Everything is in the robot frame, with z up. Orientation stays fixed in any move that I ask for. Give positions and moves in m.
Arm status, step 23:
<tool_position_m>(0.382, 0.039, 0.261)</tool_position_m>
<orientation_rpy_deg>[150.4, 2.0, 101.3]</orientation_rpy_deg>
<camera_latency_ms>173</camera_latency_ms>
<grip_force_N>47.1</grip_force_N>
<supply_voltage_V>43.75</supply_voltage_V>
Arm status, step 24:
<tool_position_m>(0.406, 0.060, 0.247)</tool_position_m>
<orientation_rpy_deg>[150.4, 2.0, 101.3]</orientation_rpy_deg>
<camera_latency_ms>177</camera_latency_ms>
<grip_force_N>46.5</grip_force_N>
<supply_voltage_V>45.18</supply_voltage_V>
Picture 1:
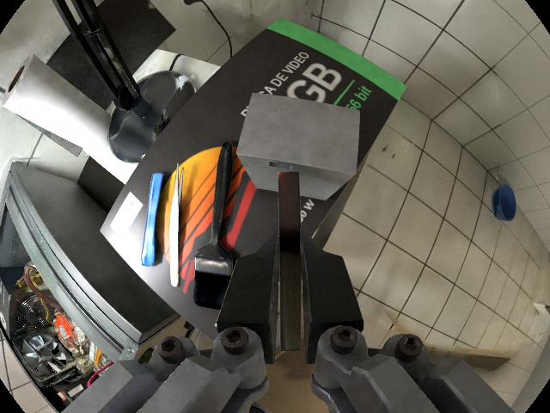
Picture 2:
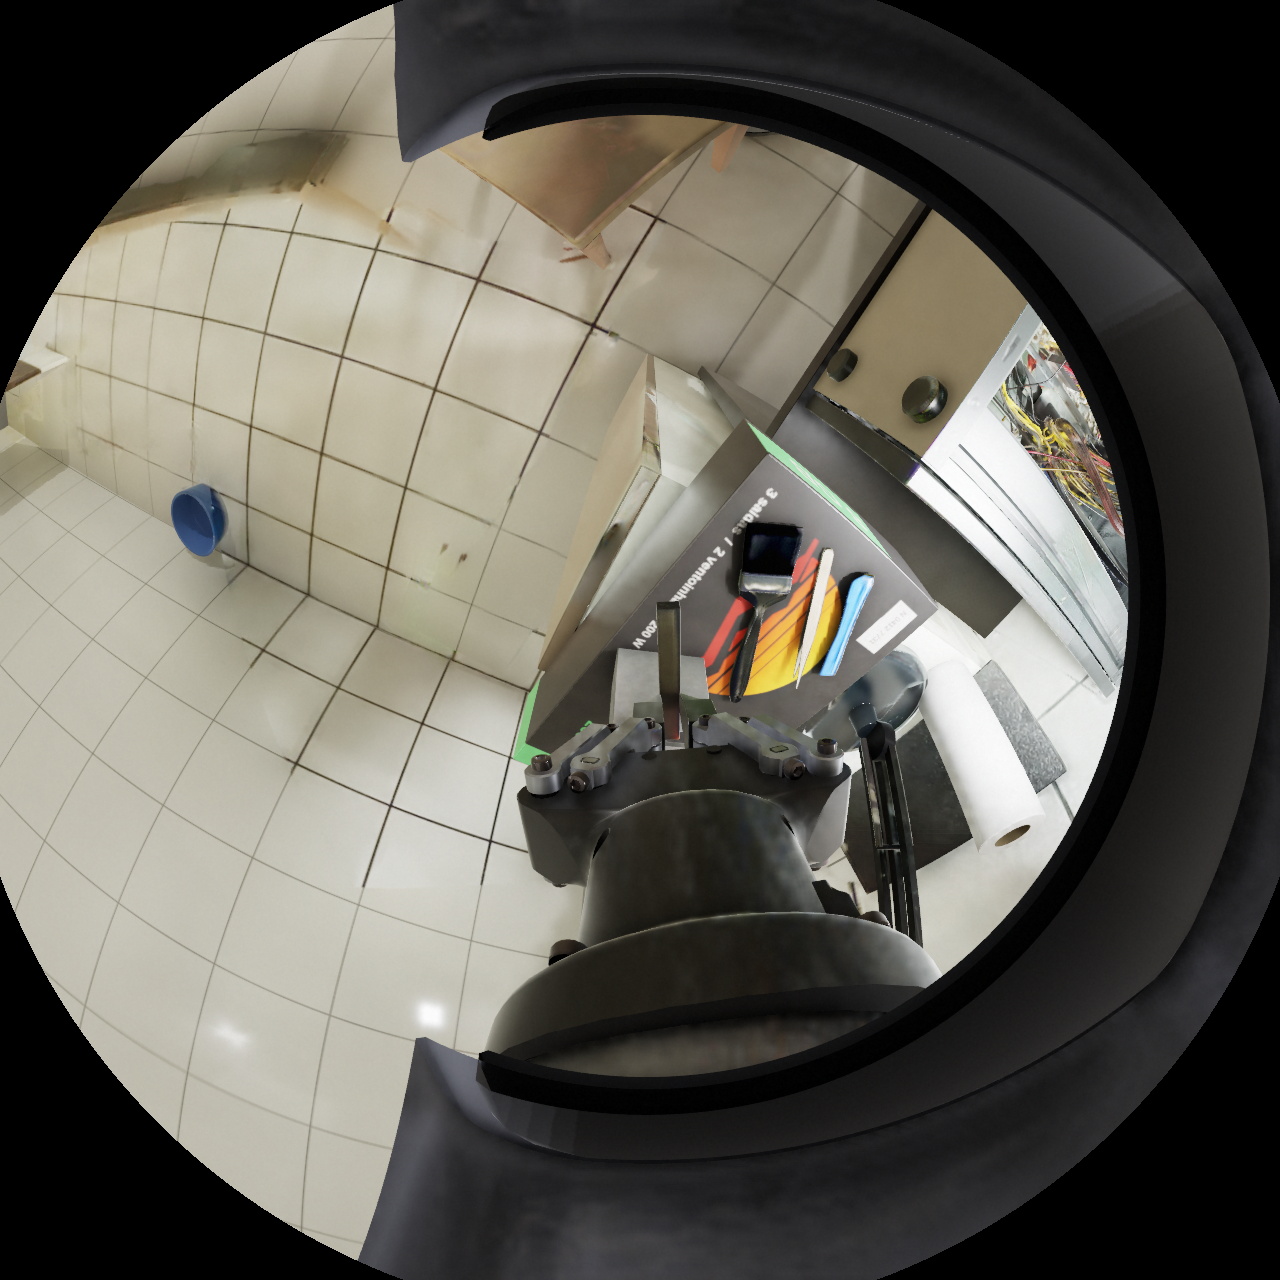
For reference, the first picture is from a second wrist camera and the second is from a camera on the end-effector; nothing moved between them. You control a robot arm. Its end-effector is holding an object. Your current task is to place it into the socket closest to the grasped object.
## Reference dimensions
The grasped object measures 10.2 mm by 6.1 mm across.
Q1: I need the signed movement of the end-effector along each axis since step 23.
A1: (0.024, 0.021, -0.014)
